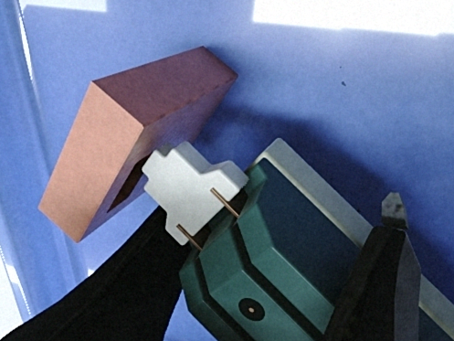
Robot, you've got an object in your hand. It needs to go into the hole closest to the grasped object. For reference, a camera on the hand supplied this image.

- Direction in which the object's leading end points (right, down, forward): [-0.71, -0.70, 0.06]
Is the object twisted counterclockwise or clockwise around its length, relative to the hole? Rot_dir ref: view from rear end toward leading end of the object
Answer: Counterclockwise
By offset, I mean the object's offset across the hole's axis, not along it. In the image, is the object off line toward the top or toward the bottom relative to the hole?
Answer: Toward the top
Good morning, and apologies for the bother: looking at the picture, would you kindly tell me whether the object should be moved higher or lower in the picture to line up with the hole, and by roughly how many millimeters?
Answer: Lower, by 11.1 mm
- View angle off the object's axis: 79°
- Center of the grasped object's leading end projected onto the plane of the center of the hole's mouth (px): [149, 150]
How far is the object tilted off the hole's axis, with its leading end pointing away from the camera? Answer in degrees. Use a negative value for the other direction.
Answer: -2
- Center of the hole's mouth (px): [131, 181]
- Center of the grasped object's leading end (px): [154, 155]
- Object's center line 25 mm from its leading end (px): [212, 212]
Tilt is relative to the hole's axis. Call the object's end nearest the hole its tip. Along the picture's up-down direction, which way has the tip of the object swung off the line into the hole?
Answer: Upward
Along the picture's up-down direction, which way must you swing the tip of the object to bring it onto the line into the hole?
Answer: Downward
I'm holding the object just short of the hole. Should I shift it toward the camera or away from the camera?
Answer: I should shift it away from the camera.
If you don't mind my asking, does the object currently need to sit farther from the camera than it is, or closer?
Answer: farther
